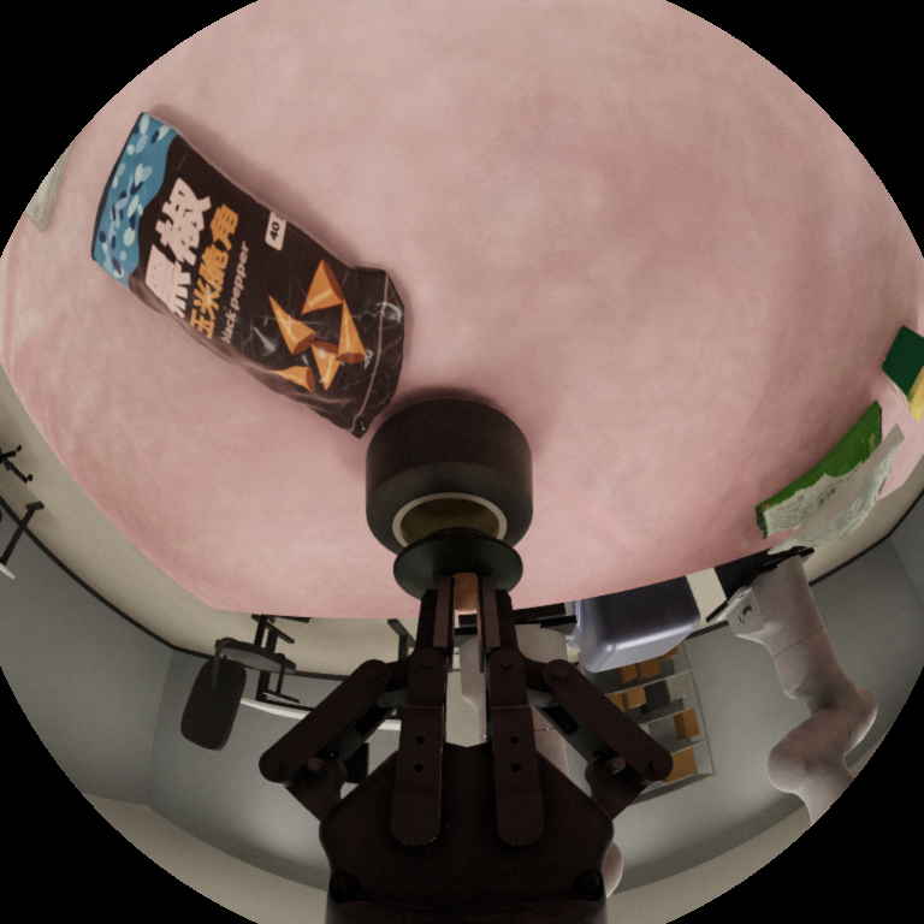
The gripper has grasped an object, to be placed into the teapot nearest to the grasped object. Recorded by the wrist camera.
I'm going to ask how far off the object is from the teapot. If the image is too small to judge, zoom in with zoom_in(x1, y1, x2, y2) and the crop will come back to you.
zoom_in(350, 470, 550, 670)
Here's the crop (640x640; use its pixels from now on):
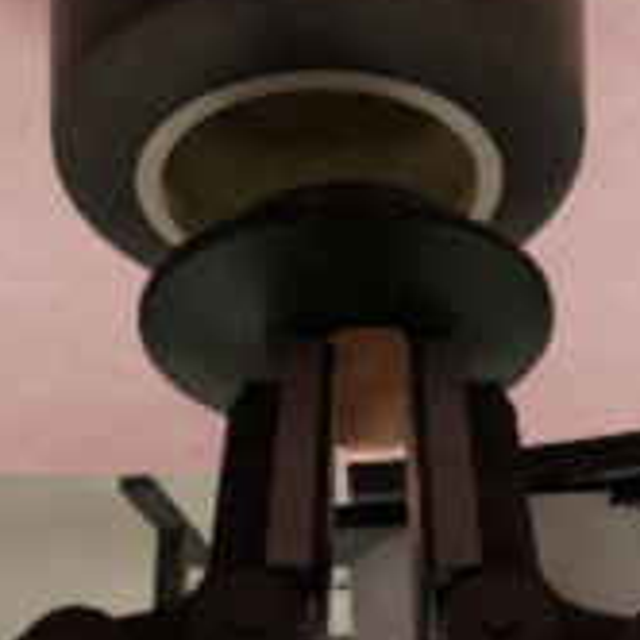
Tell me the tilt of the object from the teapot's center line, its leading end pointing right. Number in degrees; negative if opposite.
1
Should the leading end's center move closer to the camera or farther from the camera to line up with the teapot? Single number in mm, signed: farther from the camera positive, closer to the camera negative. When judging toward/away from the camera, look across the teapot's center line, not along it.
-0.8
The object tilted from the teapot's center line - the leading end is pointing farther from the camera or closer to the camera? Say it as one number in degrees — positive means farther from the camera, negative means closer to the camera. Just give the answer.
5
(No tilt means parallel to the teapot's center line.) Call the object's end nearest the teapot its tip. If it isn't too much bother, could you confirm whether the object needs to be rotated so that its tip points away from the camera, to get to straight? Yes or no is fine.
No
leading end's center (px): x=345, y=269
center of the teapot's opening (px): x=319, y=194
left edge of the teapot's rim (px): x=159, y=196
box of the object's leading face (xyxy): [207, 178, 484, 344]
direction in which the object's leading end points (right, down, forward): [-0.02, -0.62, 0.79]
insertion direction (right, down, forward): [-0.03, -0.68, 0.73]
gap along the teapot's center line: 13.6 mm
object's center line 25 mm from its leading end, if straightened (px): x=350, y=419
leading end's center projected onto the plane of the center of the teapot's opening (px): x=342, y=197
